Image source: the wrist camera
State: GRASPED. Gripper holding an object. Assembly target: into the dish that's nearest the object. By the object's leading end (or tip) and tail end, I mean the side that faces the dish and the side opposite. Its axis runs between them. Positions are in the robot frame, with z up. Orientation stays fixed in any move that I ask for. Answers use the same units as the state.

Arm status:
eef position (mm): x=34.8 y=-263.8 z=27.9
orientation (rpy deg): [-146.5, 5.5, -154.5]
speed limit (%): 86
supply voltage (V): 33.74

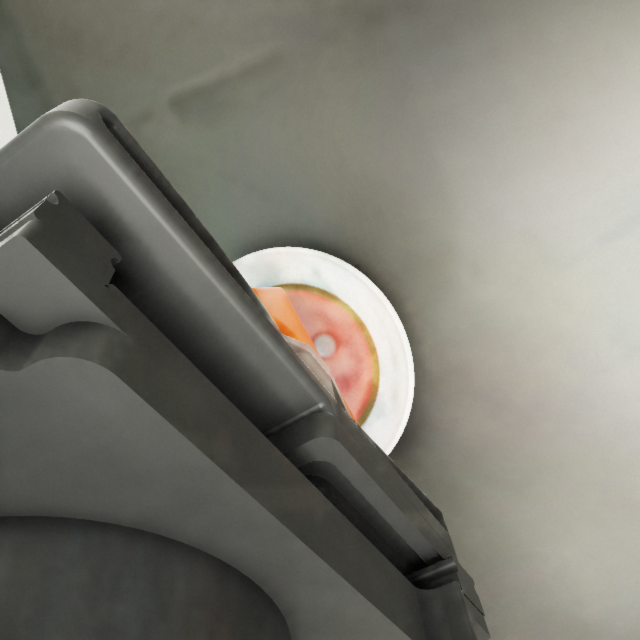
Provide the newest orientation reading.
[-146.5, 5.5, -154.5]

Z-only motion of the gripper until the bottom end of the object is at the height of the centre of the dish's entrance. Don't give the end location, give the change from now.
x=0.0 y=0.0 z=-2.8
